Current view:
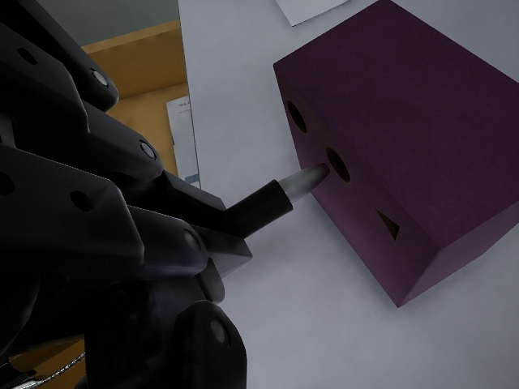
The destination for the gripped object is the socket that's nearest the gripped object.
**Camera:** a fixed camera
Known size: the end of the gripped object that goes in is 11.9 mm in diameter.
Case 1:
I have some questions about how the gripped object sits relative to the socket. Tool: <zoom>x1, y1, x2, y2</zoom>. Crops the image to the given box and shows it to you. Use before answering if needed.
<zoom>210, 70, 380, 240</zoom>
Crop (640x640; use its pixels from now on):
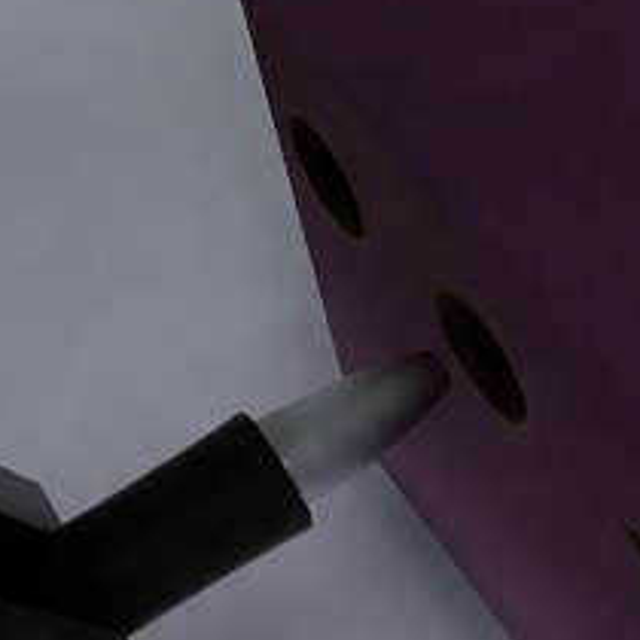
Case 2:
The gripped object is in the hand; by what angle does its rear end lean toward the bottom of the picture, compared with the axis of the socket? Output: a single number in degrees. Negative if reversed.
0
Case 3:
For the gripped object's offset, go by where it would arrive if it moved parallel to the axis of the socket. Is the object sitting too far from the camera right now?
No
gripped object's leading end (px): [441, 367]
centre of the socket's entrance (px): [479, 357]
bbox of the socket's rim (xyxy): [435, 289, 526, 423]
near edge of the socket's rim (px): [499, 345]
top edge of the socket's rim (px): [437, 291]
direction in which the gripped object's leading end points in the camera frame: [0.85, -0.52, 0.04]
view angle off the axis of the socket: 75°
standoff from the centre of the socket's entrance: 4.3 mm
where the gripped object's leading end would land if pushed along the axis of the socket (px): [483, 341]
